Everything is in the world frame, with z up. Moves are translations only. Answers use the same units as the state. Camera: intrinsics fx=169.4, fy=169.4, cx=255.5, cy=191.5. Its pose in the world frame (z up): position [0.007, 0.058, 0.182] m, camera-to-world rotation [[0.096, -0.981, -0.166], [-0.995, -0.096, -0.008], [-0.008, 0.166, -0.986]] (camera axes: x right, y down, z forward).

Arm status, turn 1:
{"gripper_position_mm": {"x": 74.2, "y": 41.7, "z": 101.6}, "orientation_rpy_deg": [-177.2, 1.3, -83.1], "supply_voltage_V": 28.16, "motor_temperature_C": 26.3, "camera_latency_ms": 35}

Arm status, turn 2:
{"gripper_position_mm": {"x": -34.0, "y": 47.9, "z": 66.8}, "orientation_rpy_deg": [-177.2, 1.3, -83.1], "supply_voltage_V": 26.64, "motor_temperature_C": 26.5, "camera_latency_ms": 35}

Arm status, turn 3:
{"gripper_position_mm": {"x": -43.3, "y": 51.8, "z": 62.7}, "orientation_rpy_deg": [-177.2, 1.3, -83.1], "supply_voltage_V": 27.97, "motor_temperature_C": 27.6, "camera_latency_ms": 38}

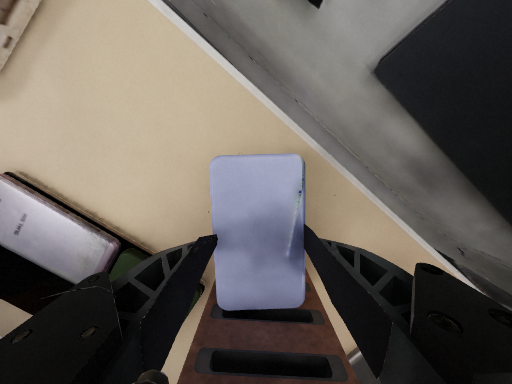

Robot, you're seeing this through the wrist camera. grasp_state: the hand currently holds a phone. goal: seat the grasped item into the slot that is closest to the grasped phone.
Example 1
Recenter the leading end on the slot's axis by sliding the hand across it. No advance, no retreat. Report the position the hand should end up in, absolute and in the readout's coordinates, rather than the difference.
{"x": -43.1, "y": 47.1, "z": 66.8}
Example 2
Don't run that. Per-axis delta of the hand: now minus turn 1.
{"x": -117.5, "y": 10.1, "z": -38.9}
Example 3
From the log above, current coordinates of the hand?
{"x": -43.3, "y": 51.8, "z": 62.7}
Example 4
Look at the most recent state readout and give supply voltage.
27.97 V
